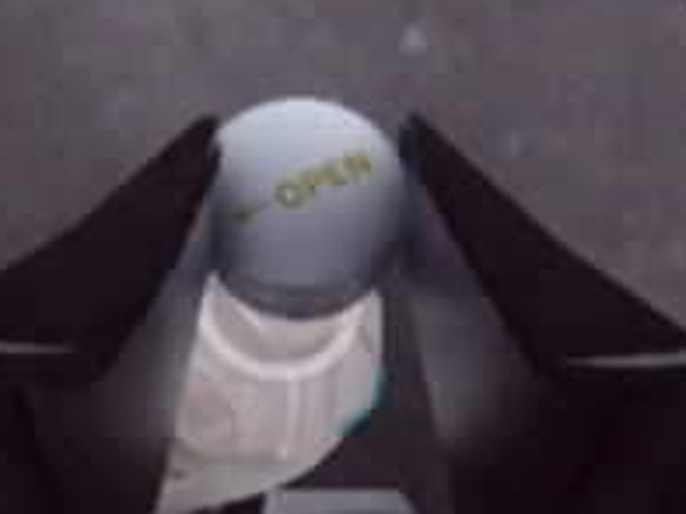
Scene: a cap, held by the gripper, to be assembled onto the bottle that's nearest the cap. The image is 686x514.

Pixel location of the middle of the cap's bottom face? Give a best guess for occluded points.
[298, 229]
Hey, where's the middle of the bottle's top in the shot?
[298, 270]
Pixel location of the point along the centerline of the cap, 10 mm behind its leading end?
[300, 202]
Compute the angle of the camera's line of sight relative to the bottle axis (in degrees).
25
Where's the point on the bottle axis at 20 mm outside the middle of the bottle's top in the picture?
[335, 224]
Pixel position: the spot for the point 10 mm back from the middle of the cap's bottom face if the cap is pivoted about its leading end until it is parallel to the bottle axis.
[316, 202]
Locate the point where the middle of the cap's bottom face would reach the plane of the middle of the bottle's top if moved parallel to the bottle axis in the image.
[280, 254]
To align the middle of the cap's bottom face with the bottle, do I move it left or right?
Right
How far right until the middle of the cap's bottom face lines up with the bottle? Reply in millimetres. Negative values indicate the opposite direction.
3.1
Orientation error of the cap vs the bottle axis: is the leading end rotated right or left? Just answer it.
Right
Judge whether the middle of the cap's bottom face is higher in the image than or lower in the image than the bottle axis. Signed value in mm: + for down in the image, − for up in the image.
-2.5
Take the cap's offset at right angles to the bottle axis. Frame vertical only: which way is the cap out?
Toward the top
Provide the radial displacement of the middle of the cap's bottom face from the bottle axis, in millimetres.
4.0
